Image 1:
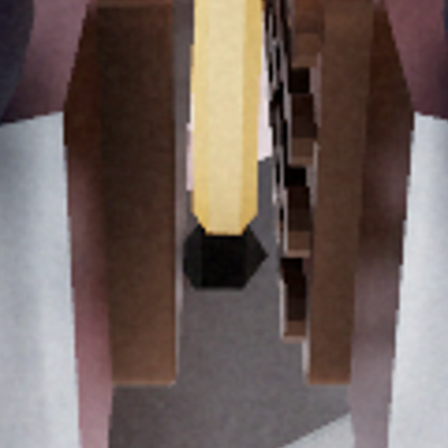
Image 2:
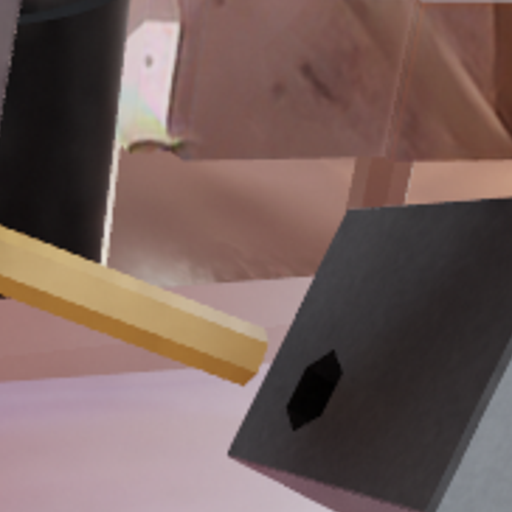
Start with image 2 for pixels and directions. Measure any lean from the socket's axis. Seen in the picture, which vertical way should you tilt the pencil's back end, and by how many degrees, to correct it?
Up, 7°
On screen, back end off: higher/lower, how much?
Lower, 7°
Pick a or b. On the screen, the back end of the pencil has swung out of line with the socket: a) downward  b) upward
a
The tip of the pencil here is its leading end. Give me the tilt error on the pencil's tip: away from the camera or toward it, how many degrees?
Toward the camera, 3°
